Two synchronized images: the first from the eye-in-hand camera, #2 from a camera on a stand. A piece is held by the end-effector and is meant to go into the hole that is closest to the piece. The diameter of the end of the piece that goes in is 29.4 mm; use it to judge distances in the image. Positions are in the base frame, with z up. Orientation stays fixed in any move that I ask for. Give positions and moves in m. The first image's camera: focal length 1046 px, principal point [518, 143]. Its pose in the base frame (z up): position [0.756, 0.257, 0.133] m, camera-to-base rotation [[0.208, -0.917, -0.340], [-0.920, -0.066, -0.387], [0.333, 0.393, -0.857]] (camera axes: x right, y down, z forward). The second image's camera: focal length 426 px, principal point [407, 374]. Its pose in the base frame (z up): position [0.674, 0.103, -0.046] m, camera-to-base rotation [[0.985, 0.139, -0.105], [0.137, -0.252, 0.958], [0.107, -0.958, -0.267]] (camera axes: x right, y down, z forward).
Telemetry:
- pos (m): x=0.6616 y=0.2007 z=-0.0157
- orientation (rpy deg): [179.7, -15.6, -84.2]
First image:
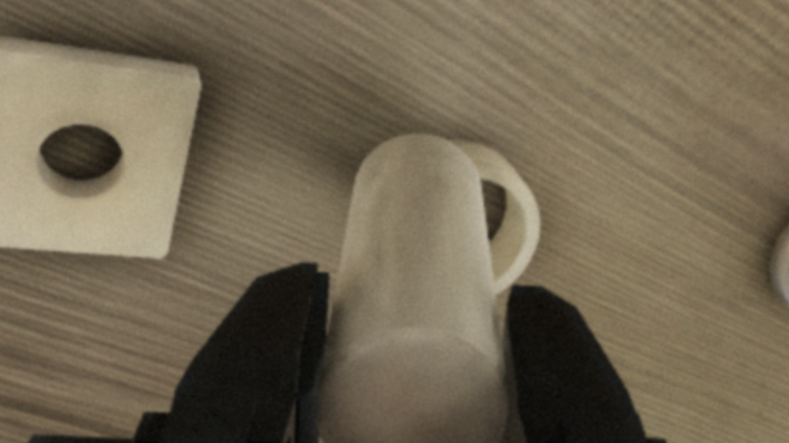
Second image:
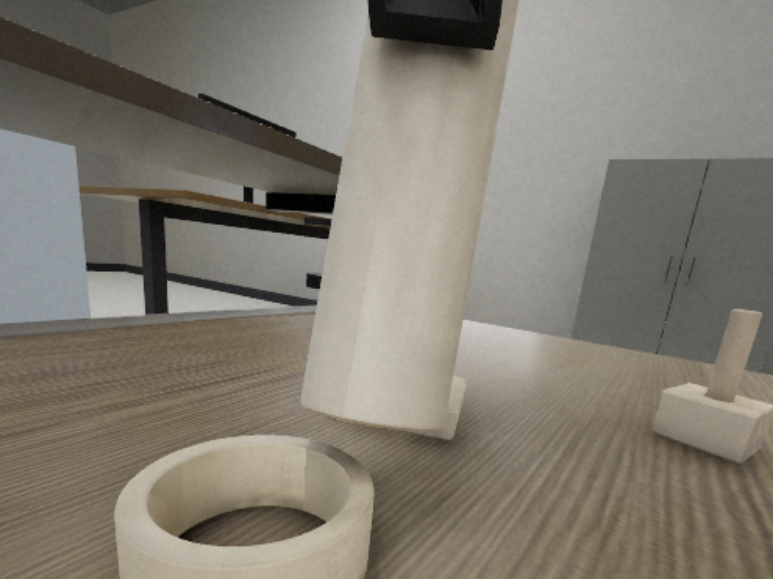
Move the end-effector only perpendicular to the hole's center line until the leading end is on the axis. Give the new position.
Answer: x=0.6455 y=0.1835 z=-0.0157
